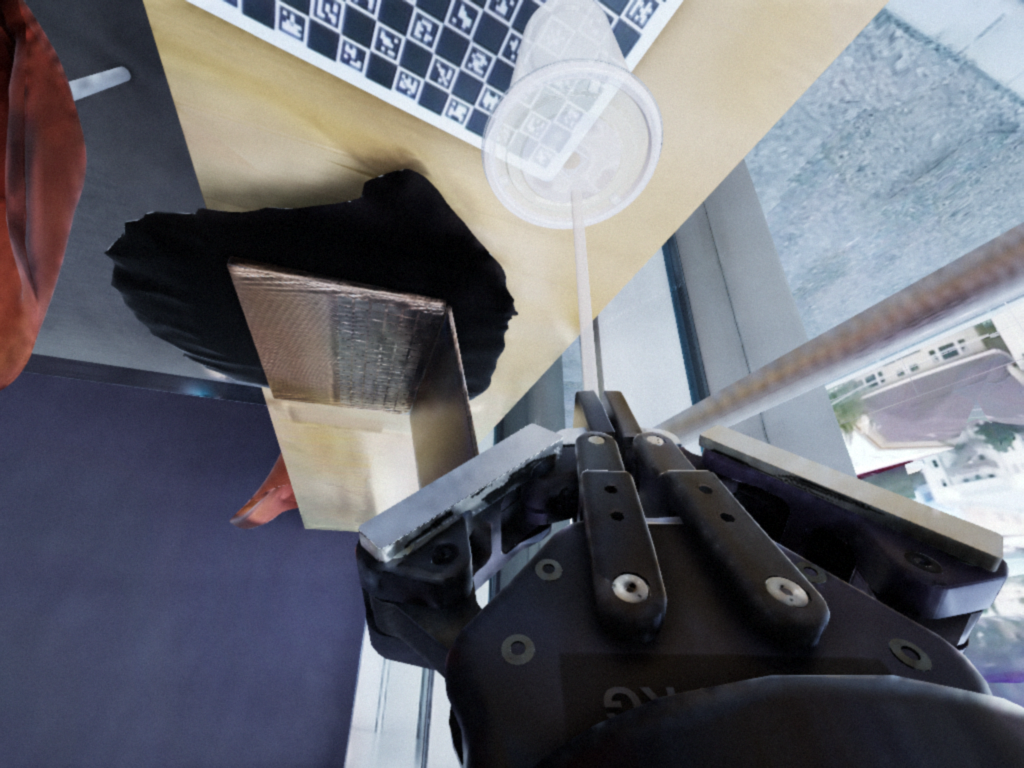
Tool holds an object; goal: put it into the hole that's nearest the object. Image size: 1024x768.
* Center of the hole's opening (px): (568, 163)
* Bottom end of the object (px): (576, 192)
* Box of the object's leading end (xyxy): [570, 187, 581, 197]
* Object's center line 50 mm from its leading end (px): (581, 260)
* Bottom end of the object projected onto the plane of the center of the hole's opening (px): (573, 165)

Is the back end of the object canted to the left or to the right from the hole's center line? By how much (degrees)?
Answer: 0°

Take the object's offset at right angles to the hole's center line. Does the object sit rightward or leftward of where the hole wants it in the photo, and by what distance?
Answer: Rightward, 2.9 mm

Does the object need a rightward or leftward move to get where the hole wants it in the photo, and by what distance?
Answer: Leftward, 2.9 mm

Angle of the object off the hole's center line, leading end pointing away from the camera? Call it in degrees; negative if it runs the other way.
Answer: 1
